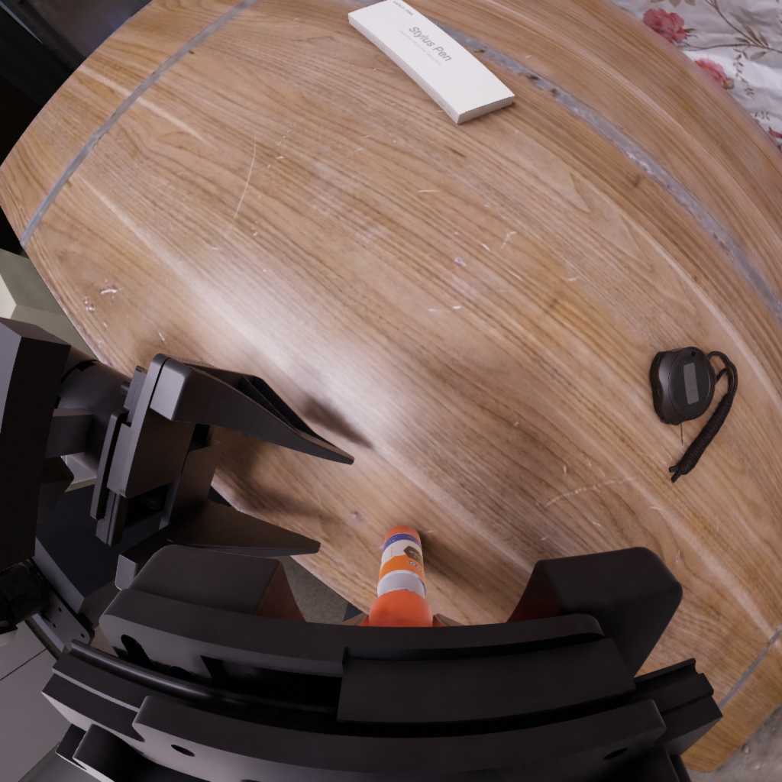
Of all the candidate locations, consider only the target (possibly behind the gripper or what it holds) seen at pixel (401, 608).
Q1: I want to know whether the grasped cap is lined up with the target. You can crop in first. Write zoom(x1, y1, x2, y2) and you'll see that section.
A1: zoom(340, 510, 500, 670)
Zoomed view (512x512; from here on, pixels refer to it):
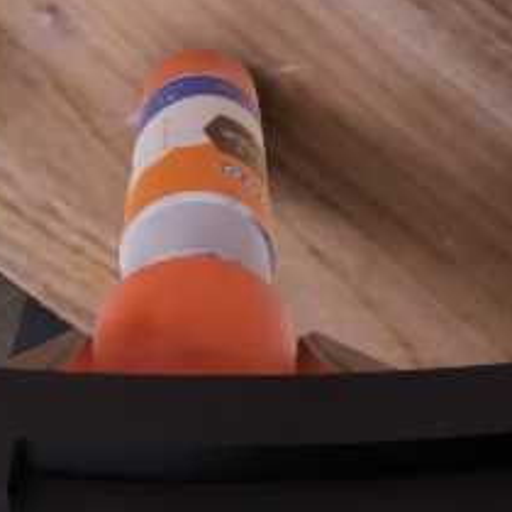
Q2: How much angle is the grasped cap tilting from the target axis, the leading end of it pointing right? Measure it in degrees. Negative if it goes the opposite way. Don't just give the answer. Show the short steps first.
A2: Leading end at (193, 338)
10 mm back along its center line: (193, 375)
If it were straight, that would be at (192, 377)
The difference has a component of 0.9 px right
At about 7.71 px/mm, that's 0.9 / 7.71 = 0.1 mm
Its tail end leans asin(0.1 / 10) = 1° that way, so its leading end points left
Answer: -1
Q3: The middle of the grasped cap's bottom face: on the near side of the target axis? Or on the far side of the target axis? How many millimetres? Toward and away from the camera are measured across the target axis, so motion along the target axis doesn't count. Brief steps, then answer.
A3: Leading end at (193, 338), target at (196, 316)
Gap along the axis ≈ 24.3 mm
Pushed straight on, it lands at (194, 257)
Its miss has a component of 58.7 px to the near side
Scale that way ≈ 5.32 px/mm
Offset = 58.7 / 5.32 = 11.0 mm
Answer: Near side, 11.0 mm
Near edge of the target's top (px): (197, 250)
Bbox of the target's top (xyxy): [118, 250, 274, 378]
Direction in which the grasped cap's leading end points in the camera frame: [0.02, 0.03, 1.00]
